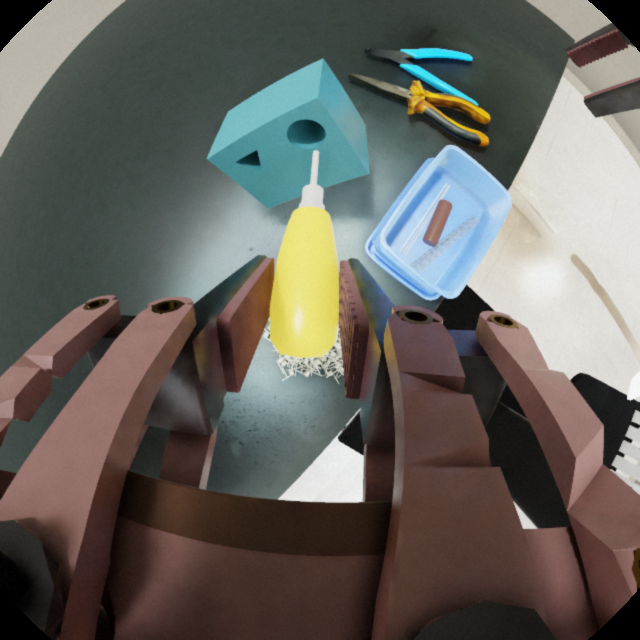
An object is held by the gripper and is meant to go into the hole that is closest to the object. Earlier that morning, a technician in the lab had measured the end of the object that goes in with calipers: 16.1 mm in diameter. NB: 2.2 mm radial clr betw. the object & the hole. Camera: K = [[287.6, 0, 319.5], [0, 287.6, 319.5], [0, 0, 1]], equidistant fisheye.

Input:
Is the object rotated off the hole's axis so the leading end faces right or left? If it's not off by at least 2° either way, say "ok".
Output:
ok

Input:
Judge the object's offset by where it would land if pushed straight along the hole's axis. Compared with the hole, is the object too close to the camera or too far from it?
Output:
Too close

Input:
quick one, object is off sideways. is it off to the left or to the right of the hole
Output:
to the right

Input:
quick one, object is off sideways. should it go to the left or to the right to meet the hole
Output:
to the left

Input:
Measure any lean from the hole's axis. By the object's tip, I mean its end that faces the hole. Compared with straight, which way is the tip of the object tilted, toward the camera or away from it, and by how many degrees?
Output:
Toward the camera, 5.5°

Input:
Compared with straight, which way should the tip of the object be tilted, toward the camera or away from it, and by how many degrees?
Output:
Away from the camera, 5.5°

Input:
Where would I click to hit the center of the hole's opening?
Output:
[306, 134]

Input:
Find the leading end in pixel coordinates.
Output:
[316, 152]

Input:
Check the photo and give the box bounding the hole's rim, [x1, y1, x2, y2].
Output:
[286, 119, 325, 148]

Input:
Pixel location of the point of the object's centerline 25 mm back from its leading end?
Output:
[312, 192]

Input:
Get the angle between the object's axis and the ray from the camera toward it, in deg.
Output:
45.7

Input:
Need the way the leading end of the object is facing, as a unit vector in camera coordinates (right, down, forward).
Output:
[0.05, -0.98, 0.19]

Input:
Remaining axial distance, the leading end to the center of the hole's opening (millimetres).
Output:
18 mm

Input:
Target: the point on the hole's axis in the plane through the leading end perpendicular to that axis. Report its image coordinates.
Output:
[303, 155]

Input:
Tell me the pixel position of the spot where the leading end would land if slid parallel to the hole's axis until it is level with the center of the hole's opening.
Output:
[318, 131]
